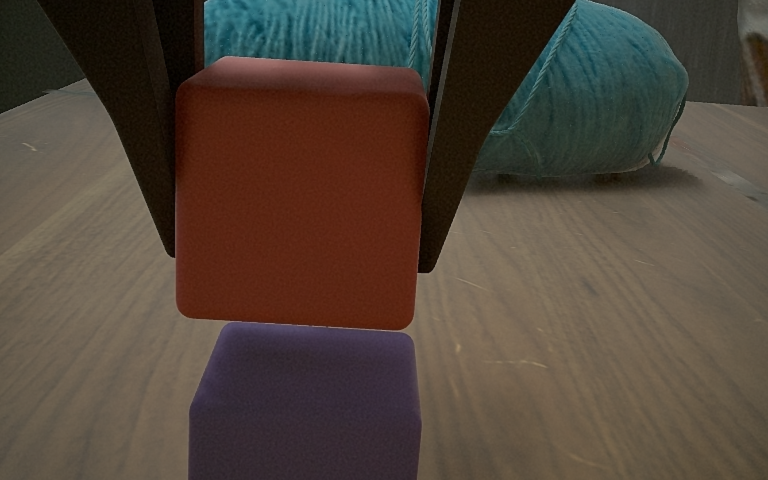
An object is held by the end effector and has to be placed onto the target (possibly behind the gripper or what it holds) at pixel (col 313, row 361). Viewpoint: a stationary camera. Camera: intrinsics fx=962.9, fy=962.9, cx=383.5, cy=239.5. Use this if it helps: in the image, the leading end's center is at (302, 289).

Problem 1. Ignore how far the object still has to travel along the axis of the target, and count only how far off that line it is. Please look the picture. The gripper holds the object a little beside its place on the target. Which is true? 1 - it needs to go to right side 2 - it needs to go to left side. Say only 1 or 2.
1
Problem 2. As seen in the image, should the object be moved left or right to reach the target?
Right
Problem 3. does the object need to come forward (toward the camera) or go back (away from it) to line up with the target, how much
forward, 2.2 mm
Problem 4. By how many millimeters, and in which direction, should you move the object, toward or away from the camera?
2.2 mm toward the camera
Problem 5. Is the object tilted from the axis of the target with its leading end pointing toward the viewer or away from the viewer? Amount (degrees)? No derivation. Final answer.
0°
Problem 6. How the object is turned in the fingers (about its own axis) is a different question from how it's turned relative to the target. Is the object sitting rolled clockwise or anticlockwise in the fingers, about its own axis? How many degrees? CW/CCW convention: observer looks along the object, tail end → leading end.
0°
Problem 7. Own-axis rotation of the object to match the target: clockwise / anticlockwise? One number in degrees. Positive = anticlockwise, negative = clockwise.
1
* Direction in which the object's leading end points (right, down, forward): [-0.06, 0.96, 0.29]
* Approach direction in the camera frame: [-0.07, 0.95, 0.29]
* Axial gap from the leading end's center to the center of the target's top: 14.1 mm
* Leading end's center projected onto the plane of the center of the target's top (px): (299, 356)
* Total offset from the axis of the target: 3.5 mm
